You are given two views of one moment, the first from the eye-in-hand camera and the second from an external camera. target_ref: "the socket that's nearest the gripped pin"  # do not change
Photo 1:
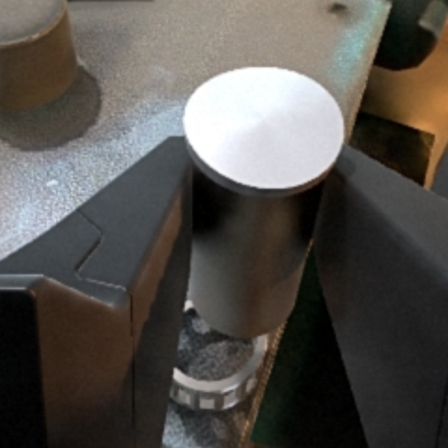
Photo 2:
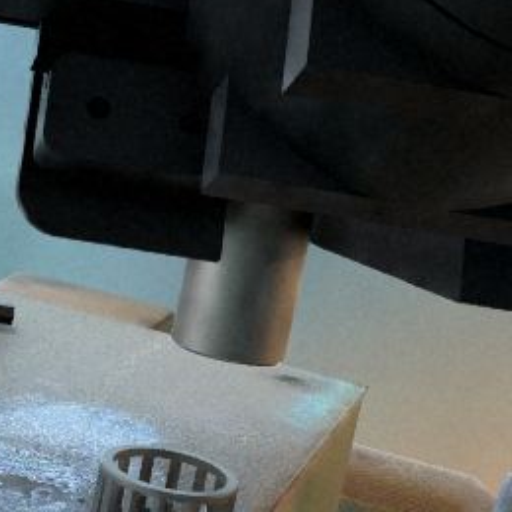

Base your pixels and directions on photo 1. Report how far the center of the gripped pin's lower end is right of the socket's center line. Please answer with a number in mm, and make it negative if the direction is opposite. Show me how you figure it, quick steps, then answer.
Lower end at (242, 285), socket at (209, 329)
Gap along the axis ≈ 23.1 mm
Pushed straight in, it lands at (235, 333)
Its miss has a component of 26.9 px right
Scale that way ≈ 4.79 px/mm
Offset = 26.9 / 4.79 = 5.6 mm
So: 5.6

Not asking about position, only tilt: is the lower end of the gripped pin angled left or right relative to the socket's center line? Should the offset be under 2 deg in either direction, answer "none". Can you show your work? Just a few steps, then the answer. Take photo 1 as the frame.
Lower end at (242, 285)
30 mm back along its center line: (254, 188)
If it were straight, that would be at (253, 198)
The difference has a component of 0.4 px right
At about 6.67 px/mm, that's 0.4 / 6.67 = 0.1 mm
Its rear end leans asin(0.1 / 30) = 0° that way
So: none

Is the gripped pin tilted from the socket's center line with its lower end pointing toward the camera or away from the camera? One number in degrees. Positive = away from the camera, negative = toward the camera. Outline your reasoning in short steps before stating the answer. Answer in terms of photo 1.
Lower end at (242, 285)
30 mm back along its center line: (254, 188)
If it were straight, that would be at (253, 198)
The difference has a component of 10.3 px away from the camera
At about 5.76 px/mm, that's 10.3 / 5.76 = 1.8 mm
Its rear end leans asin(1.8 / 30) = 3° that way, so its lower end points toward the camera
So: -3

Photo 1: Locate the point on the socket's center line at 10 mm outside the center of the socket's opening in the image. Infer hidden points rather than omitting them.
(210, 310)

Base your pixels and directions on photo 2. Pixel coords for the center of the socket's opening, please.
(169, 469)

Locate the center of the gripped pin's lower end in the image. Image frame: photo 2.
(227, 350)

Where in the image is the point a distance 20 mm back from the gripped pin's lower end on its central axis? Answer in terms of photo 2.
(249, 237)

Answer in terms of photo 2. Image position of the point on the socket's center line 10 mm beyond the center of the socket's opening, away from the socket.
(180, 415)

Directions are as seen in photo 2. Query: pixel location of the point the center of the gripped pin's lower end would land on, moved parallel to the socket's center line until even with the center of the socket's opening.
(201, 475)
